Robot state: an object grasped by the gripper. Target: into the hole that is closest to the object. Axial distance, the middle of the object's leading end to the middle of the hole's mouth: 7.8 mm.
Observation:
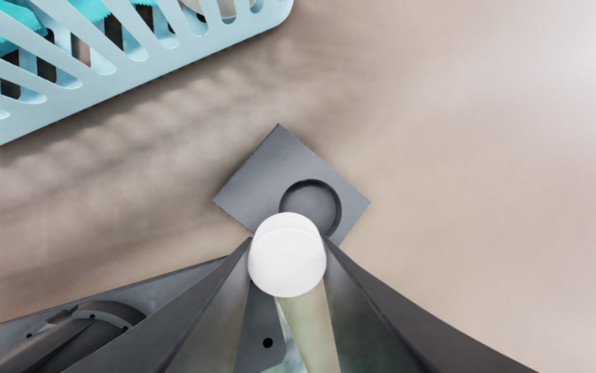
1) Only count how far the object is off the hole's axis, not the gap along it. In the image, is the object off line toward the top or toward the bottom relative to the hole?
Toward the bottom
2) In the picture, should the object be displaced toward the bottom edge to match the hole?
No
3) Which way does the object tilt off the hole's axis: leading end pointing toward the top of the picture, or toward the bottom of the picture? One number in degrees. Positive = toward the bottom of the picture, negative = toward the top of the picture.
-16
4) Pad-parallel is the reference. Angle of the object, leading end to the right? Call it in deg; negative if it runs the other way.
0
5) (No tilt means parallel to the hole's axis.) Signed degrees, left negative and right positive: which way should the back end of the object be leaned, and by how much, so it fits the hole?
+4°
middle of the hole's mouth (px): (310, 210)
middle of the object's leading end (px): (287, 243)
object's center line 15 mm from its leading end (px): (287, 259)
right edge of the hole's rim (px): (341, 210)
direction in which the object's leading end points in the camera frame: [-0.06, -0.22, 0.97]
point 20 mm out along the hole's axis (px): (318, 213)
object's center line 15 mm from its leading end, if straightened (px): (289, 251)
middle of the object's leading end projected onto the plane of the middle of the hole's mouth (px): (286, 240)
